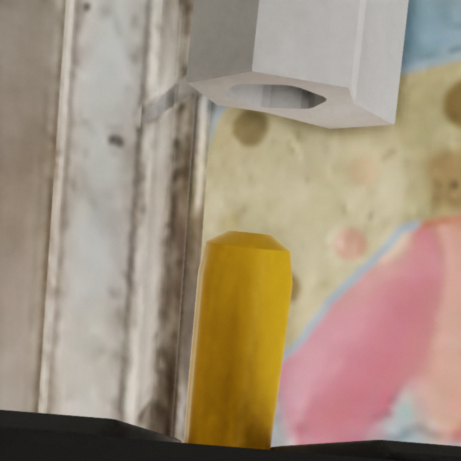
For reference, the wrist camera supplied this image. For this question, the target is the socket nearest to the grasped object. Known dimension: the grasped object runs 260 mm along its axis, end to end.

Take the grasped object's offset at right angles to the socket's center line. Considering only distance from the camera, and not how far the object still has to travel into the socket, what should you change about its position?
Move it farther from the camera
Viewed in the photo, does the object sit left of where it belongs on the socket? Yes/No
Yes
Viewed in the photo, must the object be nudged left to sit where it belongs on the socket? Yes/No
No
